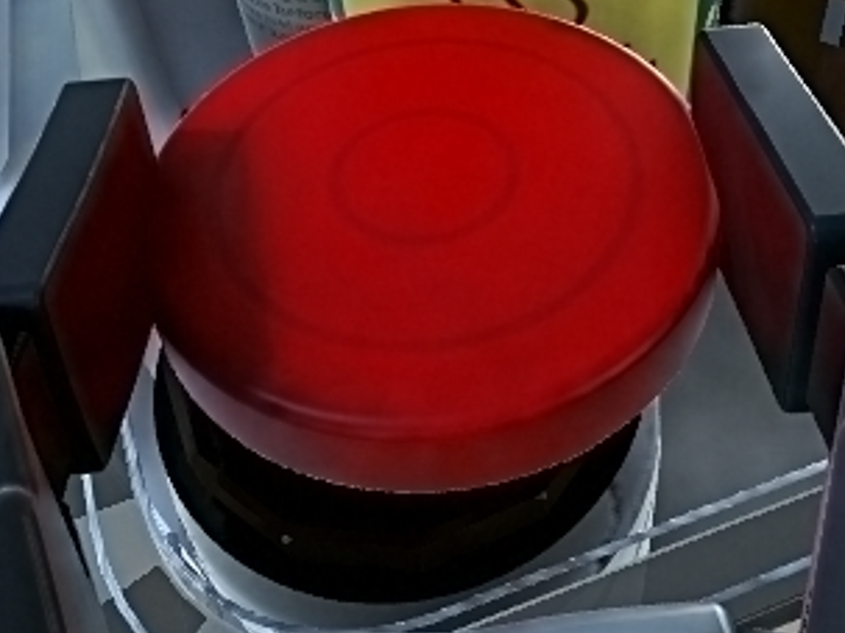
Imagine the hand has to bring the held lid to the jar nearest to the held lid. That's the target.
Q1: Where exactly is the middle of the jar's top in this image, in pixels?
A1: [389, 320]
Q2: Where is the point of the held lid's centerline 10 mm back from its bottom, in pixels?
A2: [424, 178]
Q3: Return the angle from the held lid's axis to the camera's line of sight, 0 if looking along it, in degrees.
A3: 41.4
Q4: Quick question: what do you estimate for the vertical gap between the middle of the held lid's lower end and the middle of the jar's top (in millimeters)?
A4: 13.5
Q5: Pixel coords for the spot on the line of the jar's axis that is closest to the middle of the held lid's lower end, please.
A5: [376, 257]
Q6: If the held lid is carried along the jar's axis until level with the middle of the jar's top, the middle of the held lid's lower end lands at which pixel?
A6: [442, 303]
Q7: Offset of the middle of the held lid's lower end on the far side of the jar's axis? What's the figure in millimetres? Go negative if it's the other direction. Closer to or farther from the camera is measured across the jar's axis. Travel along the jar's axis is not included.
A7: 1.0
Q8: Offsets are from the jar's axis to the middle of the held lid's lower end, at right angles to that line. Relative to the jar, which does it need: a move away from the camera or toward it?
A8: toward
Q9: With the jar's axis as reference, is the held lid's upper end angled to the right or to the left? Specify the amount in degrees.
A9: 0.6° right
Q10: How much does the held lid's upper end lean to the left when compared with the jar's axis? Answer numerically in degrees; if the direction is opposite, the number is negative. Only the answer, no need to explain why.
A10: -0.6
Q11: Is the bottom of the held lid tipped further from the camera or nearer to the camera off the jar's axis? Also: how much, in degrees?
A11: 4.4° nearer
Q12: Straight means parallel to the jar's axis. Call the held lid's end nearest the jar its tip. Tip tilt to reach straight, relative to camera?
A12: 4.4° away from the camera.
